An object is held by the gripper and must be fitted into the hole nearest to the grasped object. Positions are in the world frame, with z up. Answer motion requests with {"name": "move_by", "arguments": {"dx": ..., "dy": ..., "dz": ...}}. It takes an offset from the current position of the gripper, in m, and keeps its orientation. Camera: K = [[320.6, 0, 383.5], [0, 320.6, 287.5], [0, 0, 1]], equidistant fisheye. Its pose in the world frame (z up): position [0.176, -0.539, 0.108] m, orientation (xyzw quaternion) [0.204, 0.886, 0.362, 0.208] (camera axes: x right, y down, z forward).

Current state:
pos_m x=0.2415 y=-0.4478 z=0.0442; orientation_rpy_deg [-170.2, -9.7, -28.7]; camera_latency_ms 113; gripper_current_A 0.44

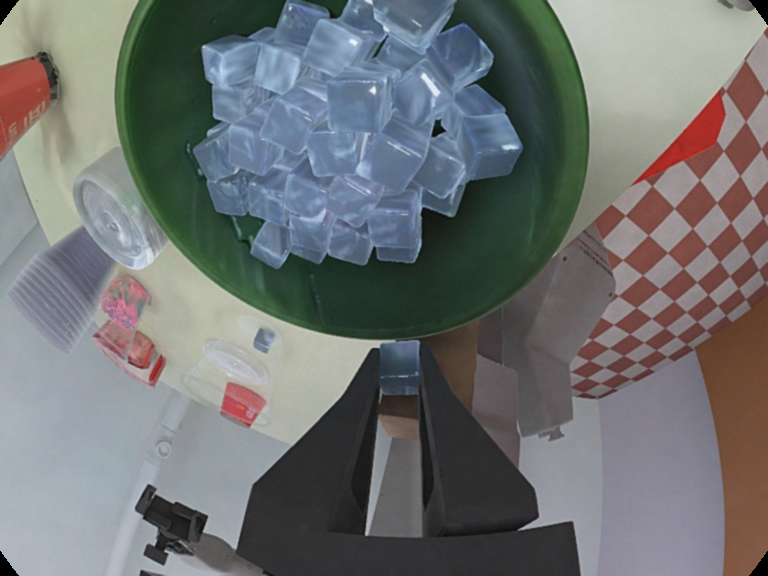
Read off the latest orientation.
[-170.2, -9.7, -28.7]
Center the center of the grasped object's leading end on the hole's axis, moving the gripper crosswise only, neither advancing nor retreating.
{"name": "move_by", "arguments": {"dx": -0.0061, "dy": 0.0024, "dz": -0.0054}}
